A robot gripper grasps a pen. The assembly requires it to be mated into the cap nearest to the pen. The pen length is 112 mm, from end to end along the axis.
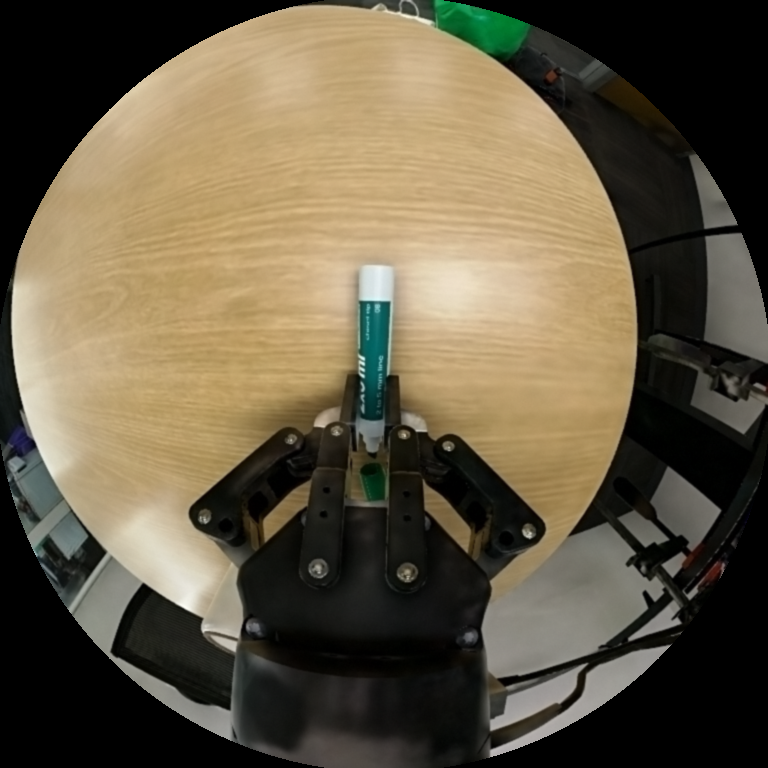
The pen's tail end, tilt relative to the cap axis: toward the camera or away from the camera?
Toward
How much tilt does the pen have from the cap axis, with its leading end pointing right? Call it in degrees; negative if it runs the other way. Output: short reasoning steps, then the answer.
Leading end at [373, 457]
50 mm back along its center line: [375, 382]
If it were straight, that would be at [353, 383]
The difference has a component of 21.9 px right
At about 1.79 px/mm, that's 21.9 / 1.79 = 12.2 mm
Its tail end leans asin(12.2 / 50) = 14° that way, so its leading end points left
=> -14
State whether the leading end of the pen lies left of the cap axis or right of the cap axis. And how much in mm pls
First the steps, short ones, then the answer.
Leading end at [373, 457], cap at [370, 469]
Gap along the axis ≈ 8.2 mm
Pushed straight in, it lands at [376, 467]
Its miss has a component of 6.1 px right
Scale that way ≈ 1.55 px/mm
Offset = 6.1 / 1.55 = 3.9 mm
=> Right, 3.9 mm
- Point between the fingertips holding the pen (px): [372, 388]
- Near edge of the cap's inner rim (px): [372, 474]
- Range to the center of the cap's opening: 17.6 cm
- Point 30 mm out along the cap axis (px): [358, 429]
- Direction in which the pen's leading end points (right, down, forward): [-0.04, 0.95, 0.32]
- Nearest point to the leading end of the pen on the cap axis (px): [367, 458]
